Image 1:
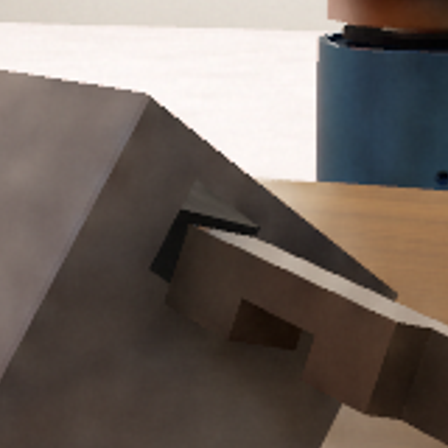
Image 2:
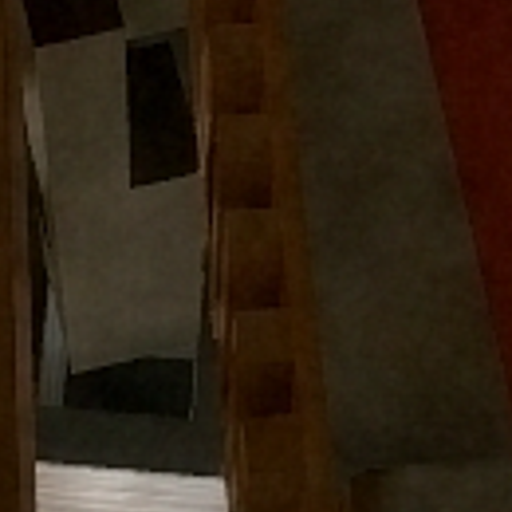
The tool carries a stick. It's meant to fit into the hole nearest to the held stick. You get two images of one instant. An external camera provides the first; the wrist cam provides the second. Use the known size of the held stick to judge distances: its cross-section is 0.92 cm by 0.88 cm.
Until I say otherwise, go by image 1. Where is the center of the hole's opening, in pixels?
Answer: (205, 248)

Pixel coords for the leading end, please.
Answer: (209, 270)

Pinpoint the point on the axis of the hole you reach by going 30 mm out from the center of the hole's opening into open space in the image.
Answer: (420, 306)

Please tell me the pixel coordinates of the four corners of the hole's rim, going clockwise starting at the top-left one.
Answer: (196, 178), (260, 228), (214, 315), (148, 269)

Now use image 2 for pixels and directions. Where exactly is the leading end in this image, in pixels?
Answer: (120, 301)

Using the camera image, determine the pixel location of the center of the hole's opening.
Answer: (121, 337)

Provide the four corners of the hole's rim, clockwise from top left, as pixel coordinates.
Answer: (52, 258), (204, 271), (192, 419), (36, 404)

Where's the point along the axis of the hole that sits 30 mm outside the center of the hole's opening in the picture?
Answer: (114, 232)

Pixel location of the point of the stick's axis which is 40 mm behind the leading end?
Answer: (108, 51)

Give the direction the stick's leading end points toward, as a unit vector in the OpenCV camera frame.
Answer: [0.01, 0.47, 0.88]

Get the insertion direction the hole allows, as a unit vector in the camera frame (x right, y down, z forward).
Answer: [0.01, 0.35, 0.93]

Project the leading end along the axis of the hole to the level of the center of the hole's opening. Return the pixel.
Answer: (120, 307)

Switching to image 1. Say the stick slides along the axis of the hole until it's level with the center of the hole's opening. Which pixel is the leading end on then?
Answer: (197, 267)

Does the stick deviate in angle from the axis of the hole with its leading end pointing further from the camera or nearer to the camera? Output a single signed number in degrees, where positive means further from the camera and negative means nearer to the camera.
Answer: 1.1

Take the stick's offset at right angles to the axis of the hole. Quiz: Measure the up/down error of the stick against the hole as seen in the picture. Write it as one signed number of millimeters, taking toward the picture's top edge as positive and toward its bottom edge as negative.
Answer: -2.2 mm

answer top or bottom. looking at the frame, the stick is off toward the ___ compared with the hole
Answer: bottom

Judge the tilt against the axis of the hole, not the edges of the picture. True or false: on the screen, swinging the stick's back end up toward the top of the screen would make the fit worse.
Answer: False

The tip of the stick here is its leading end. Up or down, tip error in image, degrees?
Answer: Up 7.1°

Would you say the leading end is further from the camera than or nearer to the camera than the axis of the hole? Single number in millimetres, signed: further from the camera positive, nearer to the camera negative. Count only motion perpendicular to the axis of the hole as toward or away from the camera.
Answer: -0.4

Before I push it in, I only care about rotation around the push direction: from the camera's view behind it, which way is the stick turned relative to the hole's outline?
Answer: Counterclockwise

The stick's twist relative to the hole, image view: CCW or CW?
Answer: CCW
